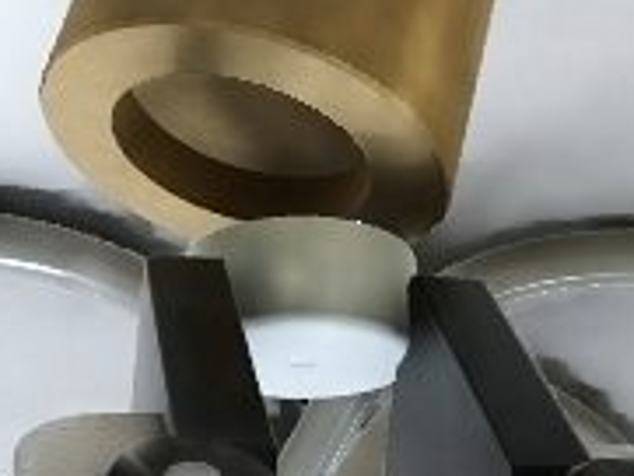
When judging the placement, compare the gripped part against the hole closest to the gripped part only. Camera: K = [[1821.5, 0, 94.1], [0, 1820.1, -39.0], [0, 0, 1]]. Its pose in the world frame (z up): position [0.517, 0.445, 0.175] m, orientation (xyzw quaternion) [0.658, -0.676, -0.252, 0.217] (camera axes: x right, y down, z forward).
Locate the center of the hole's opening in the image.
(239, 153)
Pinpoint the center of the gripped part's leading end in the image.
(299, 261)
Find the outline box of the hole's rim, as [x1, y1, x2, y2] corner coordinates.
[111, 73, 371, 226]
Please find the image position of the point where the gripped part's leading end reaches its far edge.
(283, 303)
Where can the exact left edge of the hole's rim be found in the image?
(111, 115)
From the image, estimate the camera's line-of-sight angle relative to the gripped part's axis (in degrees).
68
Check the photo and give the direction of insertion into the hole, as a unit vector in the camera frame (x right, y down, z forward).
[0.30, -0.77, 0.57]
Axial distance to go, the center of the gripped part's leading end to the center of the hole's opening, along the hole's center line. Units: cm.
0.75 cm
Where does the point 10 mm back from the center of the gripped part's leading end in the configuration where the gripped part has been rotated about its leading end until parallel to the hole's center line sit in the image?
(274, 354)
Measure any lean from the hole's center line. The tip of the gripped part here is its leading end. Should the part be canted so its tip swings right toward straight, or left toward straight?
Right
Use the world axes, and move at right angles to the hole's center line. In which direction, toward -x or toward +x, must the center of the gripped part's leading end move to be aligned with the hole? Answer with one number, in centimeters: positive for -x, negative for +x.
-0.48
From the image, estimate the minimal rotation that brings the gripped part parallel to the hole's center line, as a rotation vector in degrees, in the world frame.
[-14, 6, -5]
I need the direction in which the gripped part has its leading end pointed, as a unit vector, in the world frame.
[0.33, -0.01, -0.94]
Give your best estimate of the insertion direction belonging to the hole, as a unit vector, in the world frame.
[0.23, -0.27, -0.93]
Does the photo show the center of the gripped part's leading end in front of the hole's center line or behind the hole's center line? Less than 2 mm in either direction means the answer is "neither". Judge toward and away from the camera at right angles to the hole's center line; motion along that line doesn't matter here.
Behind
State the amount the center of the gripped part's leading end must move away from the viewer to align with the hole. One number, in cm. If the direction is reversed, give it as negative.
-0.34
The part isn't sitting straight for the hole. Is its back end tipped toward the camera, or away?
Away
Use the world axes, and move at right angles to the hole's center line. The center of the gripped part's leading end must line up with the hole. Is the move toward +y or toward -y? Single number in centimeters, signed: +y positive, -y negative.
0.77
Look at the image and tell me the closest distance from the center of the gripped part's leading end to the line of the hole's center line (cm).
0.91
